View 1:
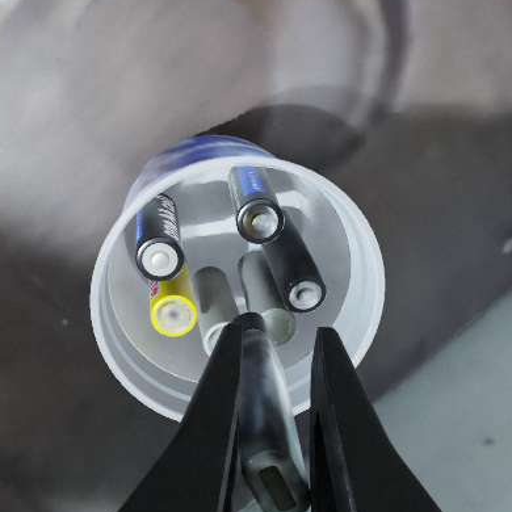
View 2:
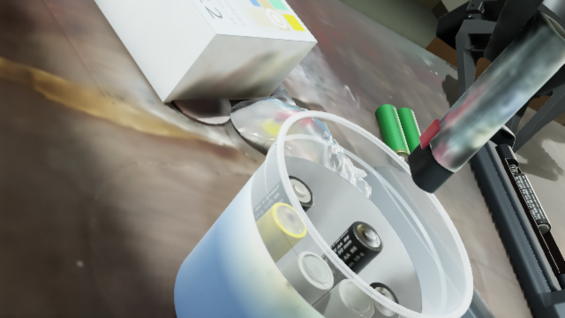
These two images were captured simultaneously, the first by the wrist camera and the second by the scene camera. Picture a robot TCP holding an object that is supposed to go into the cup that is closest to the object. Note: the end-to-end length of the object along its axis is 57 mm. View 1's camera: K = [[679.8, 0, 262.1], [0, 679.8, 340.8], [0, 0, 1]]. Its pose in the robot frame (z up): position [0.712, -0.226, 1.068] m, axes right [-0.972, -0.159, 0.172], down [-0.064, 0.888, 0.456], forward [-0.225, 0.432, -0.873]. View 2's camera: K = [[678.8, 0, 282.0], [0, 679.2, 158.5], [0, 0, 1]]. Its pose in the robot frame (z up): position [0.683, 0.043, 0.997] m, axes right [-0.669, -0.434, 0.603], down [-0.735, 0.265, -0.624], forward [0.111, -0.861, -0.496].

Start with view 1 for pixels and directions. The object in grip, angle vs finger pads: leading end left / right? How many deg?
5° left

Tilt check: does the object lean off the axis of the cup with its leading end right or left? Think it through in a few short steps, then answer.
Leading end at (254, 339)
50 mm back along its center line: (273, 464)
If it were straight, that would be at (297, 458)
The difference has a component of 23.9 px left
At about 5.29 px/mm, that's 23.9 / 5.29 = 4.5 mm
Its back end leans asin(4.5 / 50) = 5° that way, so its leading end points right
=> right
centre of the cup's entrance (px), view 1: (243, 306)
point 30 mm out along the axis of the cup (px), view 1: (261, 359)
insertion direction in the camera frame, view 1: [-0.17, -0.46, 0.87]
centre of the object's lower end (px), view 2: (420, 175)
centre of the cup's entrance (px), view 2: (380, 207)
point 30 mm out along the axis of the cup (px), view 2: (449, 147)
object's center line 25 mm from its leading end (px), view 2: (475, 116)
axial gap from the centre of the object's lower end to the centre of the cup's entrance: 17.7 mm
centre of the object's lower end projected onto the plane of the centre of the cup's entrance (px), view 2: (380, 209)
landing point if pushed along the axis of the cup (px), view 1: (244, 310)
